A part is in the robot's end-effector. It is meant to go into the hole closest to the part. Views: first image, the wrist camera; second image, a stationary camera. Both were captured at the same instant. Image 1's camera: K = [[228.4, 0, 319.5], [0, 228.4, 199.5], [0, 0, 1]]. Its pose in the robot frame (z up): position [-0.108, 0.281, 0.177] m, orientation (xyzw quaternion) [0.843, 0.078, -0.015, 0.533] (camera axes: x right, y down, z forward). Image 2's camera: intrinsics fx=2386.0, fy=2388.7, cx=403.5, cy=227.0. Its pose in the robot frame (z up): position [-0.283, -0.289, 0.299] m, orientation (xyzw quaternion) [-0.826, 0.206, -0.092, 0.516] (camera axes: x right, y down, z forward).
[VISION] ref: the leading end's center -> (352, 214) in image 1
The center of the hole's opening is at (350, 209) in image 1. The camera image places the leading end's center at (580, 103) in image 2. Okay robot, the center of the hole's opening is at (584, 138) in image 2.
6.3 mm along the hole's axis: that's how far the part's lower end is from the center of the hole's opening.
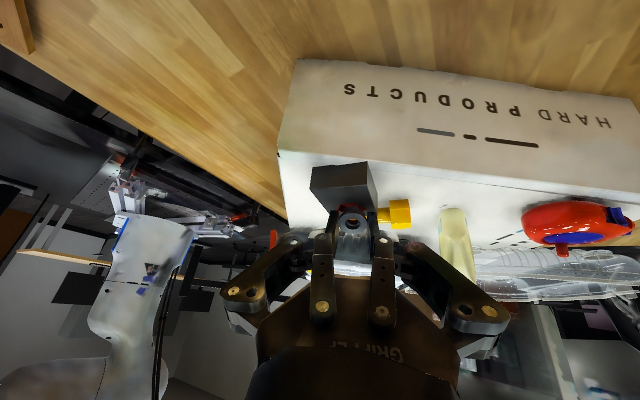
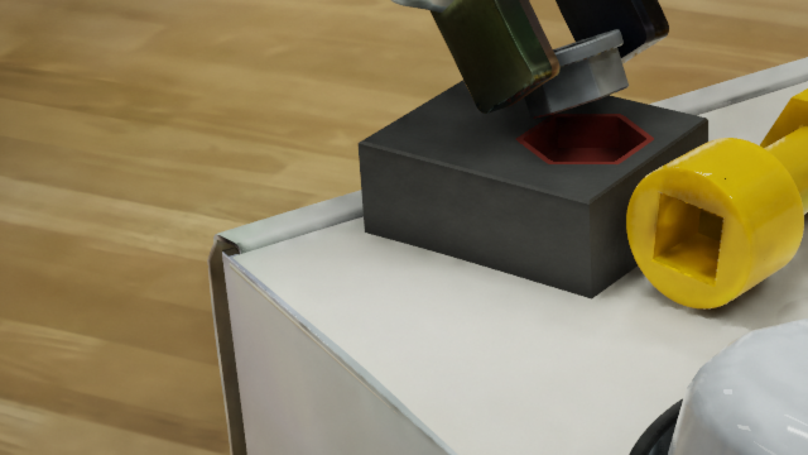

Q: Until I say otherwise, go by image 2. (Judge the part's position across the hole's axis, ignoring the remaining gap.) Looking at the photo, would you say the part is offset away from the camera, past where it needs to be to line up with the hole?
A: Yes

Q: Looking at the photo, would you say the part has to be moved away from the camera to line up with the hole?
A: No

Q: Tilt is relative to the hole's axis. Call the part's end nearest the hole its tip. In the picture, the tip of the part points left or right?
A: right

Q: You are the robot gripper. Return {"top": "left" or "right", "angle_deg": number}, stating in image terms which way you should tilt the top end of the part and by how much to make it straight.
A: {"top": "right", "angle_deg": 17}

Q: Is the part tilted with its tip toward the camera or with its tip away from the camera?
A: It's tilted 21° with its tip toward the camera.

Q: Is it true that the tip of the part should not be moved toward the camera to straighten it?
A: Yes

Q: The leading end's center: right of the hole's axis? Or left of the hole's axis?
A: left

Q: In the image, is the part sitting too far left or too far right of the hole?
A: Left
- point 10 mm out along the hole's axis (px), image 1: (350, 219)
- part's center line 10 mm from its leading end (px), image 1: (352, 222)
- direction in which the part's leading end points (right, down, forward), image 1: [0.13, -0.60, 0.79]
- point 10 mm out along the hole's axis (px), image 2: (583, 93)
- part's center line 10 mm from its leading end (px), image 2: (564, 56)
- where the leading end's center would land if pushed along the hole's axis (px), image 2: (581, 131)
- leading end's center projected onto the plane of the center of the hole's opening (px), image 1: (353, 208)

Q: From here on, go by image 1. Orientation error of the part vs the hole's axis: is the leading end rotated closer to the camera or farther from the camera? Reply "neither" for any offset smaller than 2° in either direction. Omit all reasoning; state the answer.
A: farther

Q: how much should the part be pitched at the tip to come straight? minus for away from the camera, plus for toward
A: +27°
